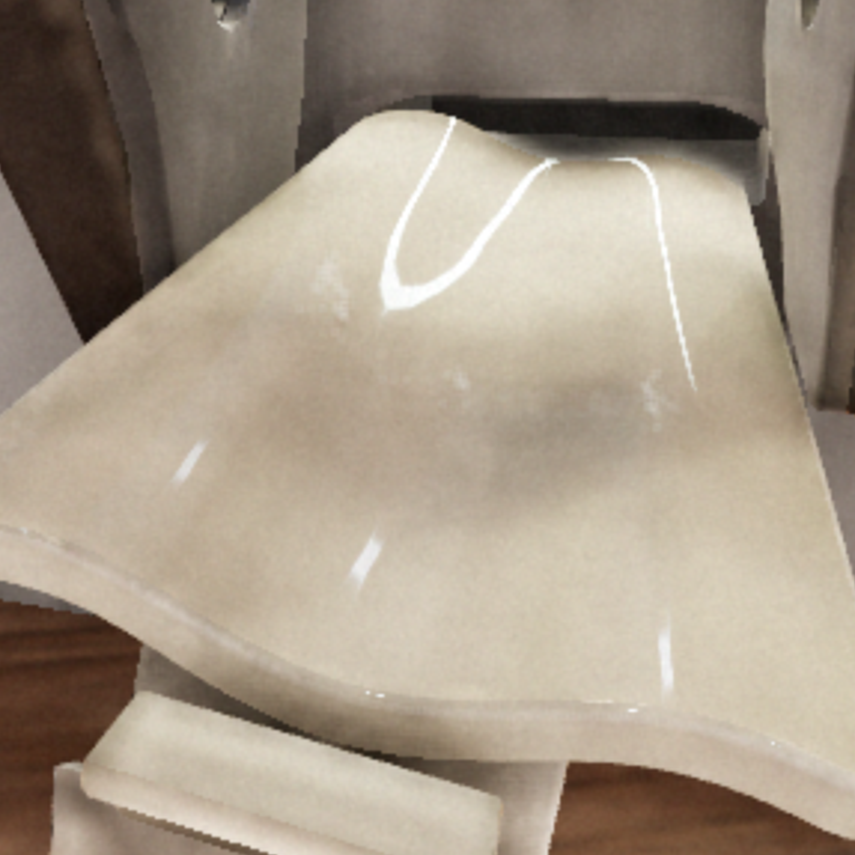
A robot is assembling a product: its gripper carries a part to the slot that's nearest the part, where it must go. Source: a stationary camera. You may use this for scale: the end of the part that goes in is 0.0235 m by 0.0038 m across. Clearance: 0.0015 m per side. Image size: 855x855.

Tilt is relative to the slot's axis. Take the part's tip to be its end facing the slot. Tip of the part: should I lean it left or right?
Right.
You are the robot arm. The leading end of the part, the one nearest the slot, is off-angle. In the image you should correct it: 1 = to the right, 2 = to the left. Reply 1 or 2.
1
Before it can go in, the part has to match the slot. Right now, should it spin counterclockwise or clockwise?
counterclockwise
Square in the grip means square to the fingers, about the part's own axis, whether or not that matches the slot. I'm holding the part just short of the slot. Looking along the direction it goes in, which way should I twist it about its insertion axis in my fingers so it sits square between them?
Counterclockwise
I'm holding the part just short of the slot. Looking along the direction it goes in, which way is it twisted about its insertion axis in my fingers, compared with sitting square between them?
Clockwise
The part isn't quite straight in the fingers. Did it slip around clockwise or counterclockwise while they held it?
It slipped around clockwise, 10 degrees.
